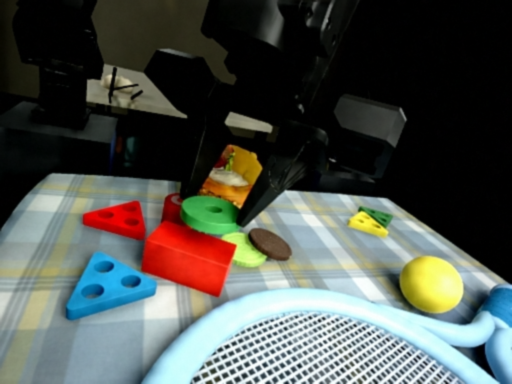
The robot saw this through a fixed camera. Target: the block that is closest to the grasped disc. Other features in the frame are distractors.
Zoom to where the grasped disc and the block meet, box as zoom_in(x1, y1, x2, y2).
zoom_in(110, 140, 310, 340)
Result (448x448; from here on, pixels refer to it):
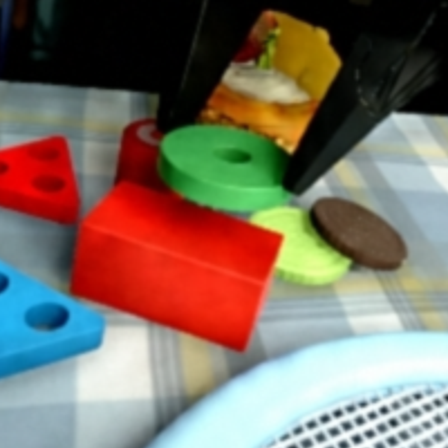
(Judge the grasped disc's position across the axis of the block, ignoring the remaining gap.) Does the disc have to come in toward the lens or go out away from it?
in
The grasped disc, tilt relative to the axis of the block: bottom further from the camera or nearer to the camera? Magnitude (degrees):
Nearer, 4°
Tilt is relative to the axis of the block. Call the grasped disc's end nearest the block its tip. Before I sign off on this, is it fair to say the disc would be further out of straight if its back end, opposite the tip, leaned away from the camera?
Yes
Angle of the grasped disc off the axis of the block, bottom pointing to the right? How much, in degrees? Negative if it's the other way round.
1
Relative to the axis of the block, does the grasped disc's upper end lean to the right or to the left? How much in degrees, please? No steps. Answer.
Left, 1°
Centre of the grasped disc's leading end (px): (226, 176)
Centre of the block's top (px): (188, 227)
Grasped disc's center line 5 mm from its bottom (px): (230, 162)
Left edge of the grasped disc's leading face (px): (157, 162)
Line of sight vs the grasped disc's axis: 64°
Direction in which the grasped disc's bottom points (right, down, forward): [-0.25, 0.91, 0.33]
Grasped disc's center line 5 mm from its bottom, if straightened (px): (230, 162)
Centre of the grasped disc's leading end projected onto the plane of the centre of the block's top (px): (215, 223)
